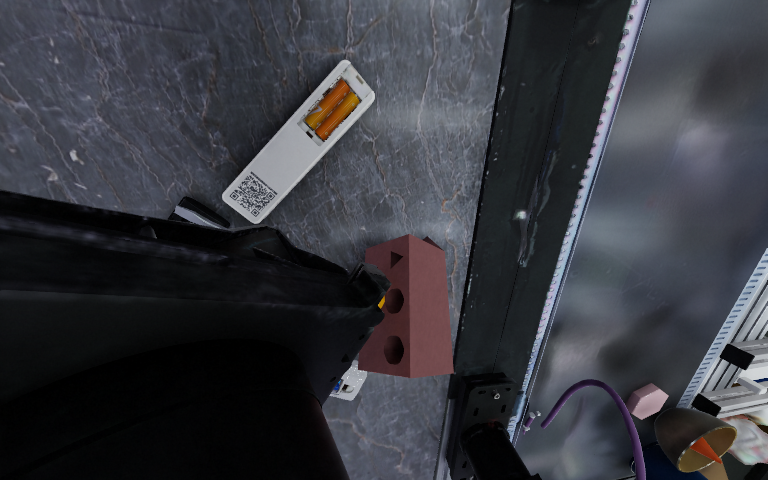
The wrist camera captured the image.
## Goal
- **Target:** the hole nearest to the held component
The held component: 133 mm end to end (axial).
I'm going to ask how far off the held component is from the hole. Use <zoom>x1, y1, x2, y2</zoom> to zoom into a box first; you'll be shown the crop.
<zoom>330, 260, 430, 360</zoom>
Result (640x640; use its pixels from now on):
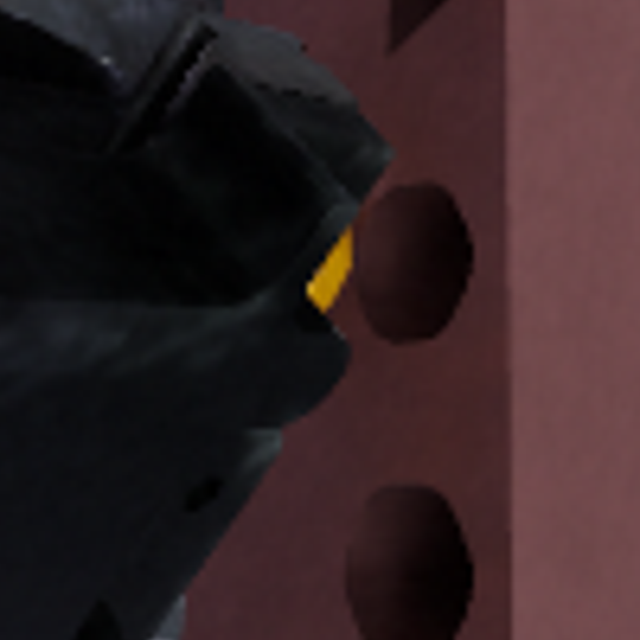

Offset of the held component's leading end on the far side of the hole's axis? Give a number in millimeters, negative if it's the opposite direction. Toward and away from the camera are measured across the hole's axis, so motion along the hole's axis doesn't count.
6.9

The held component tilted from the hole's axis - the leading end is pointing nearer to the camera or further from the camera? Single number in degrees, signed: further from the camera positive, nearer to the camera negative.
-16

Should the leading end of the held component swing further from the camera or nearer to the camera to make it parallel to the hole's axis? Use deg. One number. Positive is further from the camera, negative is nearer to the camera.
16

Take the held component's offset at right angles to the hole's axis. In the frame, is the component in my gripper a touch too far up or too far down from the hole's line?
down

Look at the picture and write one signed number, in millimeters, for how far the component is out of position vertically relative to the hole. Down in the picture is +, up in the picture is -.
+3.1 mm

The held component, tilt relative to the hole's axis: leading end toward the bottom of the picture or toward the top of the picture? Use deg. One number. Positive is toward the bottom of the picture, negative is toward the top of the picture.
12

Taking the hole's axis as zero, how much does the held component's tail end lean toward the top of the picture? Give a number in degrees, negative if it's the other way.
12

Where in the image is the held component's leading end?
[332, 275]

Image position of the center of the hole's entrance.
[410, 261]

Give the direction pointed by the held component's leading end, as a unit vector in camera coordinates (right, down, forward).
[0.81, 0.47, 0.36]

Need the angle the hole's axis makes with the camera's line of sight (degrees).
43

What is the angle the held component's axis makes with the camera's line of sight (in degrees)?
63

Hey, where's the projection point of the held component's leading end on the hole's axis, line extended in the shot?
[381, 255]

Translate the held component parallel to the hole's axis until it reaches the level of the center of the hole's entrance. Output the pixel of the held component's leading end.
[362, 281]
